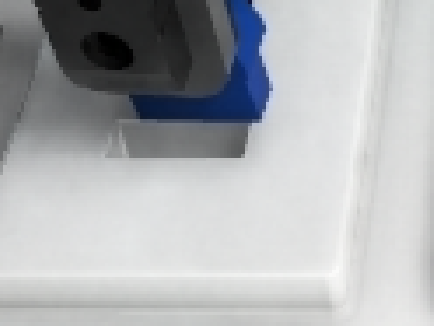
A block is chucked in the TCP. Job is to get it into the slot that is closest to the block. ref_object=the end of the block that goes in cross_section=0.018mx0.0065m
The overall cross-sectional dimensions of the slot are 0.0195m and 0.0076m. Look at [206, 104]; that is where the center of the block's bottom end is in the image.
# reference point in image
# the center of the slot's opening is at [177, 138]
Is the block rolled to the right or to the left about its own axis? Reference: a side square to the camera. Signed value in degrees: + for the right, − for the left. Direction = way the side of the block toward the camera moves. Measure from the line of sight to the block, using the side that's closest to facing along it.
-31

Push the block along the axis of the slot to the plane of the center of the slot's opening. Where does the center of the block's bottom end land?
[208, 114]

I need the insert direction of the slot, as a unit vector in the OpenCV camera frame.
[0.10, 0.65, 0.75]

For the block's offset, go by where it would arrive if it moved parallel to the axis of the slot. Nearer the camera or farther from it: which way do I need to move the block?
Nearer the camera.

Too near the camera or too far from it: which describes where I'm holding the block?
Too far from it.

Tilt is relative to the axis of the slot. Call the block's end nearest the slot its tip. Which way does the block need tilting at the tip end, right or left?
Left

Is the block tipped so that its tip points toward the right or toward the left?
Its tip points toward the right.

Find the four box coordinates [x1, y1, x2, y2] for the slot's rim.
[104, 118, 251, 158]

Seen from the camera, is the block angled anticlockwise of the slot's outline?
No

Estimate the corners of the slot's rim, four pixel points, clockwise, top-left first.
[114, 120], [251, 118], [243, 157], [104, 158]
